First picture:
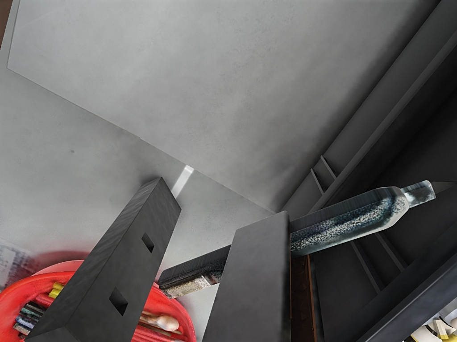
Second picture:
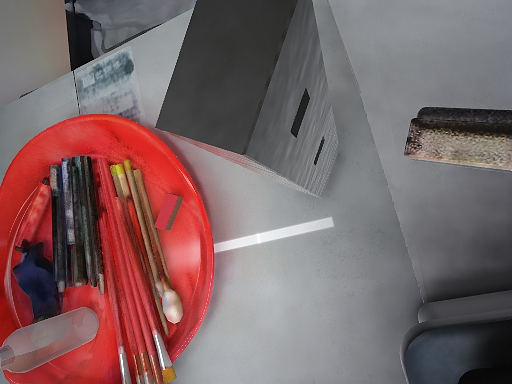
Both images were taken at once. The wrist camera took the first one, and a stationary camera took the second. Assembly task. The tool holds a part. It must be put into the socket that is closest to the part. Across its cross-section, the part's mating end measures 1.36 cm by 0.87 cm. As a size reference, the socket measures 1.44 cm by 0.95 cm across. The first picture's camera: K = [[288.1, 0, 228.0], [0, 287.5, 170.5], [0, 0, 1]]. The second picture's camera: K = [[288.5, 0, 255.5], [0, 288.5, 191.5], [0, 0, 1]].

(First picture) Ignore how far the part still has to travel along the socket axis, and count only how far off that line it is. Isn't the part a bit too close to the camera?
Yes

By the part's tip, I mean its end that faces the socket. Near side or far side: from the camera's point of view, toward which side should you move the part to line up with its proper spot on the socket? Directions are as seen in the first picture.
Far side

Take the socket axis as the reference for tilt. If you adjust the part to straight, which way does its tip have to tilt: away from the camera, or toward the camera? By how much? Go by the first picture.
Toward the camera, 11.1 degrees
